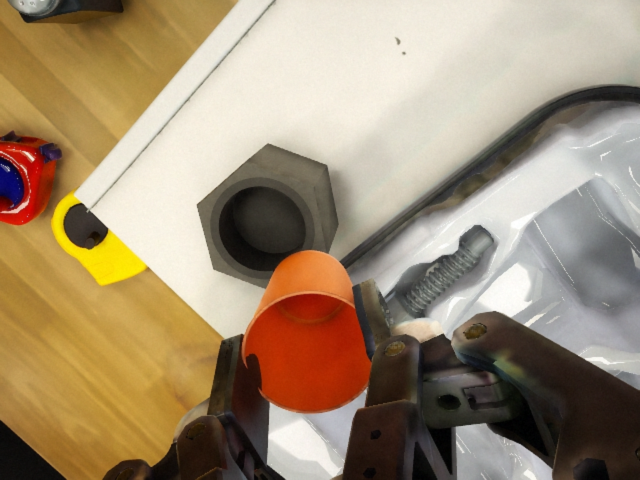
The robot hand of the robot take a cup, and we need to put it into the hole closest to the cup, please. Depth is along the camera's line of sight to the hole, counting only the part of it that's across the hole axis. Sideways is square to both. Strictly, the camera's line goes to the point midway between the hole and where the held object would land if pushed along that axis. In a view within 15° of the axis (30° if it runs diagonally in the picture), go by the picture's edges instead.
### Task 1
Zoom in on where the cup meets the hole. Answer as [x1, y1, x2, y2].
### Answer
[150, 120, 470, 440]
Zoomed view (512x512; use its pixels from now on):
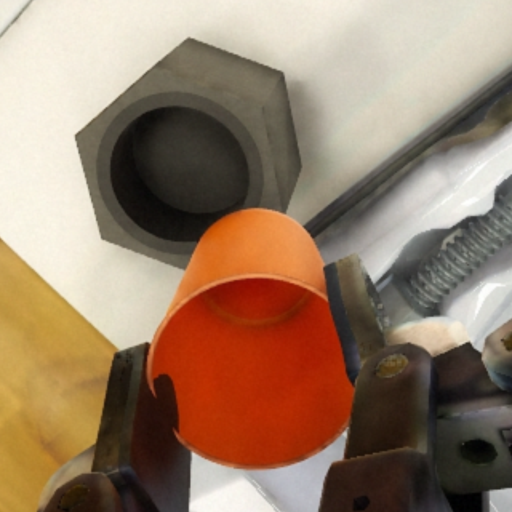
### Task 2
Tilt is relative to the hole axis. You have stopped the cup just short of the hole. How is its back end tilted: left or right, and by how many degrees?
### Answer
Right, 7°
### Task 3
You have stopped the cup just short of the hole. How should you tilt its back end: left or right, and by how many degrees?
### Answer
Left, 7°
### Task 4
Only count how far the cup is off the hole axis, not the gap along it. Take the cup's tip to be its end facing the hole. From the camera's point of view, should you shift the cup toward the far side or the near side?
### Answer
The near side
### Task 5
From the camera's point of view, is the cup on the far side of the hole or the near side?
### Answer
The far side
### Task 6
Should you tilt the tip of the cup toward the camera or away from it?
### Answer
toward
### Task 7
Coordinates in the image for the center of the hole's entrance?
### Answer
(179, 175)
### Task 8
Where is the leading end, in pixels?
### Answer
(256, 267)
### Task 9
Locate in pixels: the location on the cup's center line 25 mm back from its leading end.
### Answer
(255, 313)
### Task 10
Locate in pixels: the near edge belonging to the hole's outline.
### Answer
(210, 115)
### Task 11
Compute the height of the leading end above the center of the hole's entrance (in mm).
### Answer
24
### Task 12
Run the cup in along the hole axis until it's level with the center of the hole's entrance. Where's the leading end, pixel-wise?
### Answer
(270, 230)
